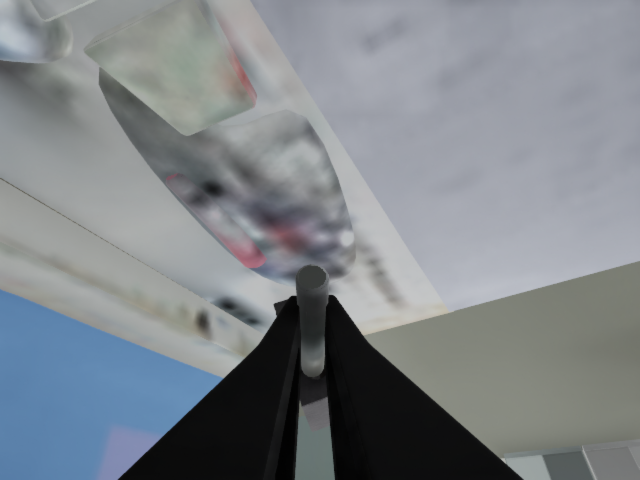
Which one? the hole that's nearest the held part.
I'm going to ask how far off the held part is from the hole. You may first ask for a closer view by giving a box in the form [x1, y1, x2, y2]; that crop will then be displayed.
[270, 310, 370, 410]
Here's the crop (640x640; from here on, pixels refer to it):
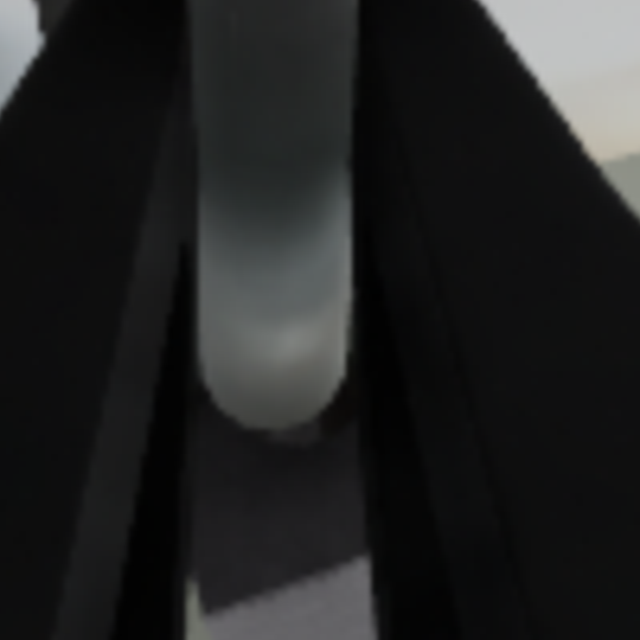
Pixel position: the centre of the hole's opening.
[298, 362]
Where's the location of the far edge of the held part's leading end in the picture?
[257, 292]
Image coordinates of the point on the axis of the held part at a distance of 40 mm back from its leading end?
[271, 69]
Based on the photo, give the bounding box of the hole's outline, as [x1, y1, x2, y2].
[218, 283, 378, 445]
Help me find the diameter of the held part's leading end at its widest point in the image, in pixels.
145 px
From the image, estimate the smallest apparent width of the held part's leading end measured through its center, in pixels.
141 px
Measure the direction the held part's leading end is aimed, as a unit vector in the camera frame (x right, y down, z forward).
[-0.01, 0.64, 0.77]
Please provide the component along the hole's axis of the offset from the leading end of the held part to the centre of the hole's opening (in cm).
0.06 cm
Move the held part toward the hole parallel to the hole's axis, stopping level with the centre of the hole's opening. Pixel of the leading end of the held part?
[273, 365]
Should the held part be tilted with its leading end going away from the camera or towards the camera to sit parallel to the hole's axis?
towards
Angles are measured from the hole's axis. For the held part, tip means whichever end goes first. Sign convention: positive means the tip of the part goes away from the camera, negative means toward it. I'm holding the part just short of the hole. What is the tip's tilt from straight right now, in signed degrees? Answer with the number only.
2
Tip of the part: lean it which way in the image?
Right
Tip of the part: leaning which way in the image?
Left
